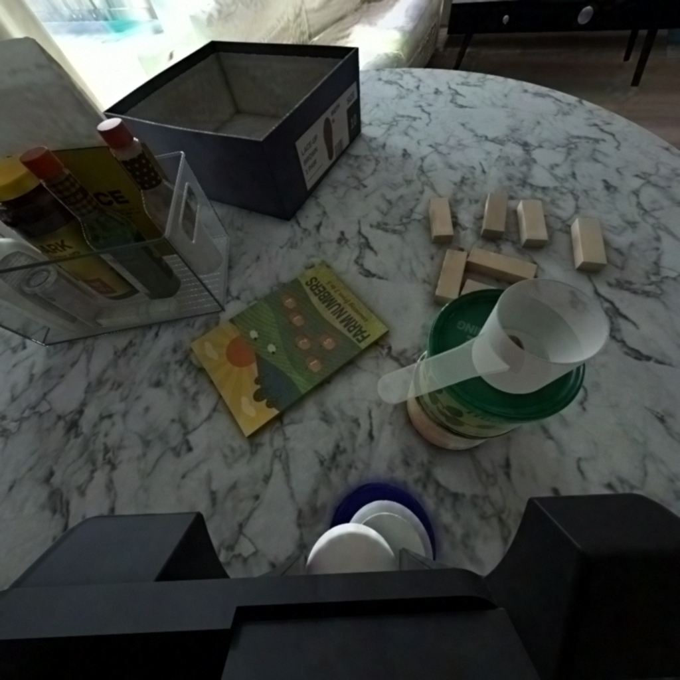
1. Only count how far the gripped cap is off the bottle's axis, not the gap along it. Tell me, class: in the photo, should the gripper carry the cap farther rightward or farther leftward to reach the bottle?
It should carry it farther rightward.

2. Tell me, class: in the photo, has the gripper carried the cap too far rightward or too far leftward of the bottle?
It has carried it too far leftward.

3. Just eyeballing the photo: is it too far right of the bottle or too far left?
It's too far left.

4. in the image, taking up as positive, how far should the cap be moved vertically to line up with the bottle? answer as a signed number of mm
+6 mm

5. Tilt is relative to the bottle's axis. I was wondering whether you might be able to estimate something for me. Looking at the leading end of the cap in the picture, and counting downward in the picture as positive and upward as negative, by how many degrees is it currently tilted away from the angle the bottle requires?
-9°

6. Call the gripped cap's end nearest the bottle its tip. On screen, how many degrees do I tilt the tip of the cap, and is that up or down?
9°, down

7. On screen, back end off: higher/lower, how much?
Lower, 9°

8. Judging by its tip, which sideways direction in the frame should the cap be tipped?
Right

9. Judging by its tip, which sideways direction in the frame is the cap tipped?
Left
